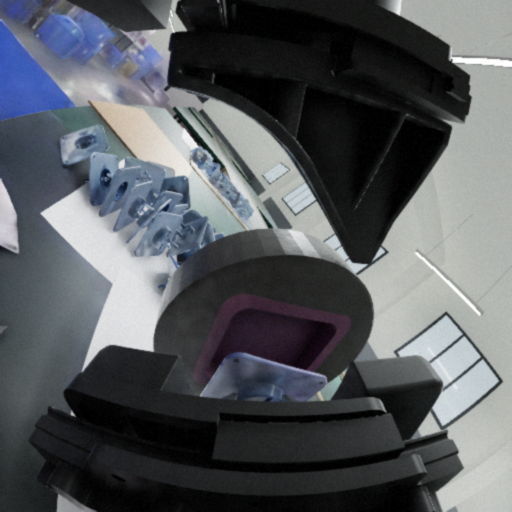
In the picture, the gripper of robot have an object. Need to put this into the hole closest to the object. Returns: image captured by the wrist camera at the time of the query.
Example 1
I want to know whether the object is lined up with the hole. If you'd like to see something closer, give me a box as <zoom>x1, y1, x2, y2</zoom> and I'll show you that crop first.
<zoom>120, 210, 380, 470</zoom>
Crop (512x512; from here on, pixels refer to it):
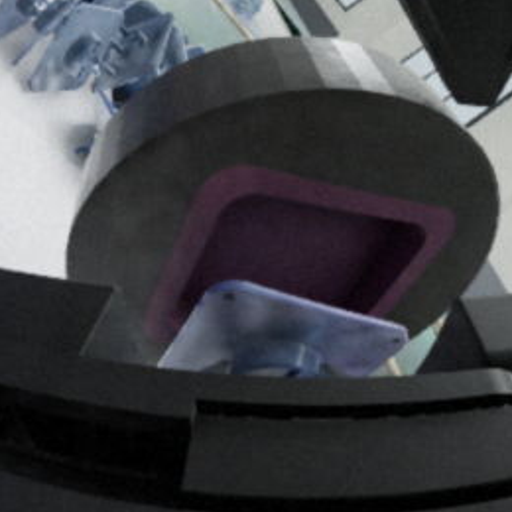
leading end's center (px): (276, 356)
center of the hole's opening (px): (295, 286)
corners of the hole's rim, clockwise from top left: (232, 186), (437, 227), (337, 349), (163, 331)
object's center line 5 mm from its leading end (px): (276, 369)
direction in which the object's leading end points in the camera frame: [0.03, -0.48, 0.88]
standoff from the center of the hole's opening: 14 mm
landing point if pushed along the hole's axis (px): (270, 323)
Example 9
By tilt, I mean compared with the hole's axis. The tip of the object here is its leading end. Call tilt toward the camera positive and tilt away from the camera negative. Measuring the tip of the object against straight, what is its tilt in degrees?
-3°
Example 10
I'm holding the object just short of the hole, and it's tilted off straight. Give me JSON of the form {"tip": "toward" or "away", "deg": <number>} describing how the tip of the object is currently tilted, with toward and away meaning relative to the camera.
{"tip": "away", "deg": 3}
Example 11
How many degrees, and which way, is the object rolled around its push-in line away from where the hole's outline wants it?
2° clockwise.
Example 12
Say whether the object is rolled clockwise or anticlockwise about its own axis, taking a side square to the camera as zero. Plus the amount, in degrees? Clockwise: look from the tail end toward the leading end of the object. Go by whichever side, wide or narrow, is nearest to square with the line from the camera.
clockwise, 25°
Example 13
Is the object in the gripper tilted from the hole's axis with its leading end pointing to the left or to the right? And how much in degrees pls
right, 10°
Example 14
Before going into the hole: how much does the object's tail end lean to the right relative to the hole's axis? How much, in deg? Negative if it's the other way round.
-10
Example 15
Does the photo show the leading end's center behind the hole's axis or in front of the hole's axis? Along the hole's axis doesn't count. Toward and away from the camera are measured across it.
behind
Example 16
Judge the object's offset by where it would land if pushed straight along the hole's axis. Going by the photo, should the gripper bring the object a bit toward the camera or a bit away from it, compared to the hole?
A bit toward the camera, 18 mm.
